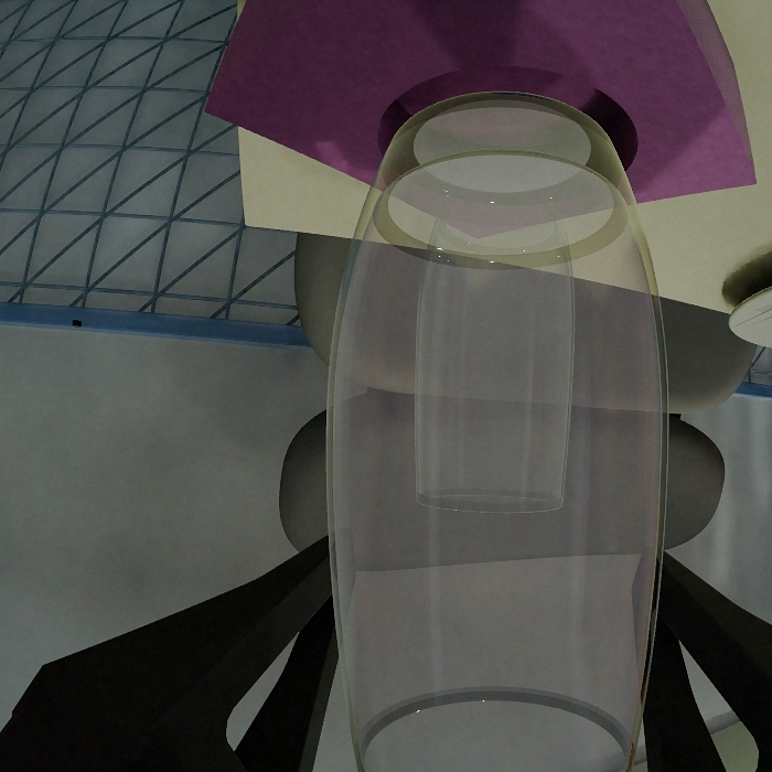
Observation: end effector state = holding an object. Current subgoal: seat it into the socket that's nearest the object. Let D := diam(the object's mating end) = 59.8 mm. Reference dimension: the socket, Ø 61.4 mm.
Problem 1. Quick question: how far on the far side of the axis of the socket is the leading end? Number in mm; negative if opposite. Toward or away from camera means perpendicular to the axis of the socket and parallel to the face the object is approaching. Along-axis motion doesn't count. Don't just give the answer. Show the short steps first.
Leading end at (501, 152), socket at (507, 149)
Gap along the axis ≈ 3.3 mm
Pushed straight in, it lands at (502, 140)
Its miss has a component of 8.6 px closer to the camera
Scale that way ≈ 2.24 px/mm
Offset = 8.6 / 2.24 = 3.8 mm
Answer: -3.8
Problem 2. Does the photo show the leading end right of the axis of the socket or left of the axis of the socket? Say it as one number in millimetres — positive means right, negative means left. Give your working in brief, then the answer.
Leading end at (501, 152), socket at (507, 149)
Gap along the axis ≈ 3.3 mm
Pushed straight in, it lands at (502, 140)
Its miss has a component of 5.1 px left
Scale that way ≈ 4.29 px/mm
Offset = 5.1 / 4.29 = 1.2 mm
Answer: -1.2
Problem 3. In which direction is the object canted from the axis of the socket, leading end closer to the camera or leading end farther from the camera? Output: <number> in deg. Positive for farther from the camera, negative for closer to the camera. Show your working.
Leading end at (501, 152)
50 mm back along its center line: (498, 368)
If it were straight, that would be at (492, 368)
The difference has a component of 0.2 px closer to the camera
At about 0.72 px/mm, that's 0.2 / 0.72 = 0.3 mm
Its back end leans asin(0.3 / 50) = 0° that way
Answer: 0
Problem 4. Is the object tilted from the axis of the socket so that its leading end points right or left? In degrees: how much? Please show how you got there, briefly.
Leading end at (501, 152)
50 mm back along its center line: (498, 368)
If it were straight, that would be at (492, 368)
The difference has a component of 5.8 px right
At about 4.97 px/mm, that's 5.8 / 4.97 = 1.2 mm
Its back end leans asin(1.2 / 50) = 1° that way, so its leading end points left
Answer: Left, 1°
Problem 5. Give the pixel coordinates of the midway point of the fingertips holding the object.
(495, 563)
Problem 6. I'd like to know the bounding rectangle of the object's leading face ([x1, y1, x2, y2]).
[393, 85, 609, 200]
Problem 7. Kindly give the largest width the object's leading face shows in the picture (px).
216 px
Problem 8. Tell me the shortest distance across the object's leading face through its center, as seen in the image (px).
114 px
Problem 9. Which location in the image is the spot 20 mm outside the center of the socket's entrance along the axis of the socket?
(504, 224)
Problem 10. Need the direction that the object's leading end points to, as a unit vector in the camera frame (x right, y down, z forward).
[0.01, -0.99, 0.10]
